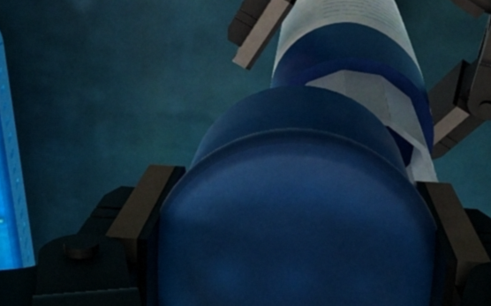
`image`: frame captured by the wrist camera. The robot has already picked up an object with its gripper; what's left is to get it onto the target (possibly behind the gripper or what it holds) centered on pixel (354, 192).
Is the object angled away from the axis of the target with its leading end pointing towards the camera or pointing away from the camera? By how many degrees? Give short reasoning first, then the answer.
If it were straight, the object would be seen about 26° from end-on
It's seen about 24° from end-on
Its rear end leans 26 - 24 = 2° towards the camera, so its leading end points away from the camera
=> away, 2°

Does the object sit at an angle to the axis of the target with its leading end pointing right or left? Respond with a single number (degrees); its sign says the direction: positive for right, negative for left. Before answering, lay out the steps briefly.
Leading end at [297, 188]
30 mm back along its center line: [294, 257]
If it were straight, that would be at [292, 262]
The difference has a component of 2.6 px right
At about 5.75 px/mm, that's 2.6 / 5.75 = 0.5 mm
Its rear end leans asin(0.5 / 30) = 1° that way, so its leading end points left
=> -1

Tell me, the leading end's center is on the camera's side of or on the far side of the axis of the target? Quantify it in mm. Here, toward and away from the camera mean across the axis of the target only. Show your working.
Leading end at [297, 188], target at [354, 192]
Gap along the axis ≈ 18.7 mm
Pushed straight on, it lands at [300, 153]
Its miss has a component of 39.3 px towards the camera
Scale that way ≈ 3.9 px/mm
Offset = 39.3 / 3.9 = 10.1 mm
=> camera's side, 10.1 mm

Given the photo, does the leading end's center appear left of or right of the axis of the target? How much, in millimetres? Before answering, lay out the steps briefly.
Leading end at [297, 188], target at [354, 192]
Gap along the axis ≈ 18.7 mm
Pushed straight on, it lands at [300, 153]
Its miss has a component of 53.5 px left
Scale that way ≈ 4.29 px/mm
Offset = 53.5 / 4.29 = 12.5 mm
=> left, 12.5 mm

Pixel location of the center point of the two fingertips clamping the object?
[295, 228]

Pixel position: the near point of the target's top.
[354, 113]
